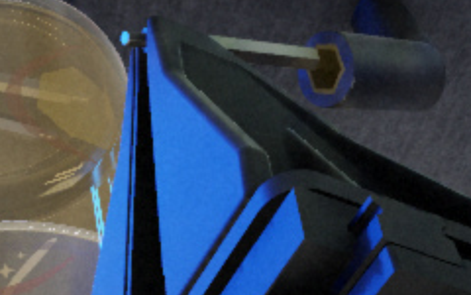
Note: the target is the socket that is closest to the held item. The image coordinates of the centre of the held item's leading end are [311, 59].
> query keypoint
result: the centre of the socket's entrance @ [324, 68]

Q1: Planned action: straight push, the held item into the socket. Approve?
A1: Not yet. Shift the held item 1.8 mm down in the image and 1.5 mm closer to the camera. Then slide it straight in.
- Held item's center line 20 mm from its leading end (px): [243, 51]
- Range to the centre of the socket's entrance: 20.5 cm
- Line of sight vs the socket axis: 43 degrees
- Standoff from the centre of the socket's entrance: 3.0 mm
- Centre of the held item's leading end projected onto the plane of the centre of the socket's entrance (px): [320, 60]
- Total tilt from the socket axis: 1 degree
